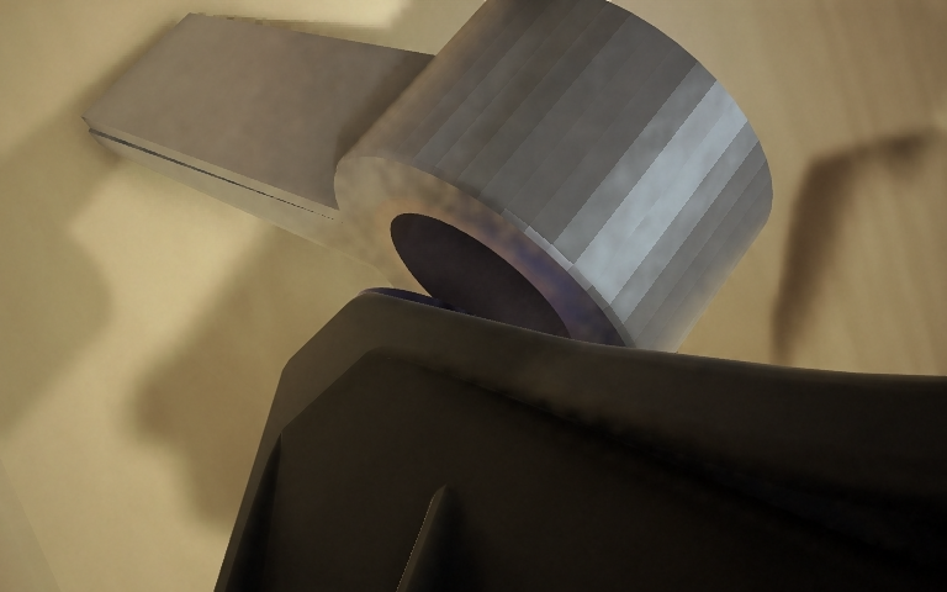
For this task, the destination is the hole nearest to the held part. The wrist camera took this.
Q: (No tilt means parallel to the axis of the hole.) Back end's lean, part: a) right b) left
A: a
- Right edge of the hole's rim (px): (568, 365)

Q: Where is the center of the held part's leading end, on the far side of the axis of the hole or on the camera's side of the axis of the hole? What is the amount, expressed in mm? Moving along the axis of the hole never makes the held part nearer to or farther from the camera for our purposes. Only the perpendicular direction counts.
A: Far side, 2.8 mm

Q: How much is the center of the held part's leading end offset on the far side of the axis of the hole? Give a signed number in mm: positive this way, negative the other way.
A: 2.8
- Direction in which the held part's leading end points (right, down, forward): [0.37, -0.86, 0.35]
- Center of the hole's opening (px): (479, 293)
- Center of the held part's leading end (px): (445, 336)
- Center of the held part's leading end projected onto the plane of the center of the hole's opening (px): (473, 301)
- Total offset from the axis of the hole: 2.8 mm
